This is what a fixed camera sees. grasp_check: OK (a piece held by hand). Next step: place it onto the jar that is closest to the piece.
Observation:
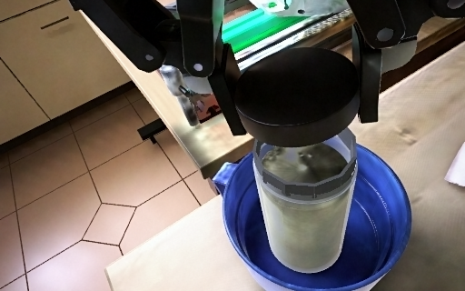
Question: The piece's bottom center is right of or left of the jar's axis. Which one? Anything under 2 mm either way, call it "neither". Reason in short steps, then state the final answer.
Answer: Bottom at [296, 104], jar at [303, 144]
Gap along the axis ≈ 13.3 mm
Pushed straight on, it lands at [297, 125]
Its miss has a component of 6.3 px left
Scale that way ≈ 2.2 px/mm
Offset = 6.3 / 2.2 = 2.9 mm
Answer: Left
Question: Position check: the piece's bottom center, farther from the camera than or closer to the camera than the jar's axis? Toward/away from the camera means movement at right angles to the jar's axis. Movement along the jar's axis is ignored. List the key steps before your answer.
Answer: Bottom at [296, 104], jar at [303, 144]
Gap along the axis ≈ 13.3 mm
Pushed straight on, it lands at [297, 125]
Its miss has a component of 18.7 px farther from the camera
Scale that way ≈ 1.57 px/mm
Offset = 18.7 / 1.57 = 11.9 mm
Answer: Farther
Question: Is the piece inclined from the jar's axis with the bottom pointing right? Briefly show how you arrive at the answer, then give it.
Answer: Bottom at [296, 104]
10 mm back along its center line: [293, 87]
If it were straight, that would be at [296, 86]
The difference has a component of 3.1 px left
At about 2.4 px/mm, that's 3.1 / 2.4 = 1.3 mm
Its rear end leans asin(1.3 / 10) = 7° that way, so its bottom points right
Answer: Yes
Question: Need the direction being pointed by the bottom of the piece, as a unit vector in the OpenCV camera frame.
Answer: [0.29, 0.63, 0.72]
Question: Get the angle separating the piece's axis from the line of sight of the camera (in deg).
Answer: 48°
